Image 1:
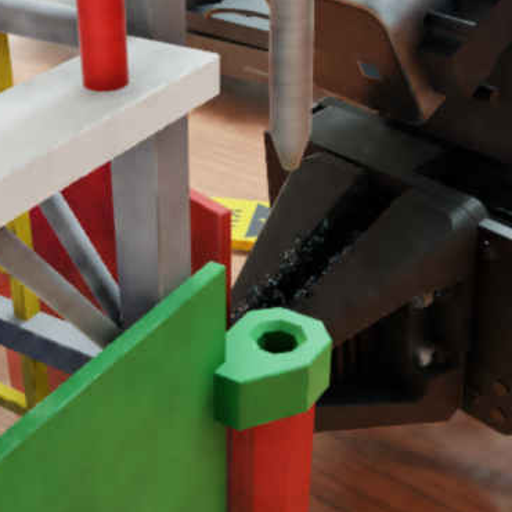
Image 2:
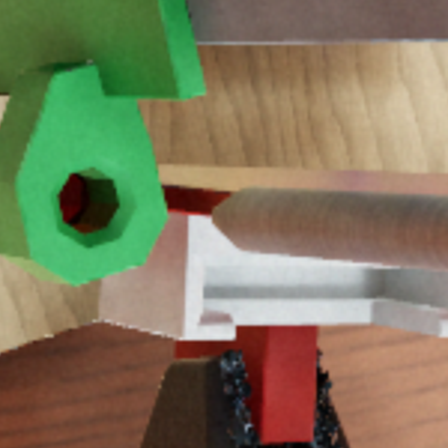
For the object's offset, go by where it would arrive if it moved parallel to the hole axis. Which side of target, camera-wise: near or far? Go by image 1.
Near.
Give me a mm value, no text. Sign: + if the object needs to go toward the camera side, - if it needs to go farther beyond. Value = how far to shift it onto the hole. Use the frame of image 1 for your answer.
-1
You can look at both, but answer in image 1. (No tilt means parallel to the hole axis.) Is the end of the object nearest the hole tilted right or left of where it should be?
right
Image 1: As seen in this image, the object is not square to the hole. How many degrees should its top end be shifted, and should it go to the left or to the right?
2 degrees, to the right
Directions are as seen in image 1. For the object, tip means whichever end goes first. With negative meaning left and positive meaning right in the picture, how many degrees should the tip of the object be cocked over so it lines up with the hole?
-2°
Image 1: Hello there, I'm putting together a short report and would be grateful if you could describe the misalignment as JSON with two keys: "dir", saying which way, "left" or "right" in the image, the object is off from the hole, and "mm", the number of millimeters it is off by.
{"dir": "right", "mm": 1}
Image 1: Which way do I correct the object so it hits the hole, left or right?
left
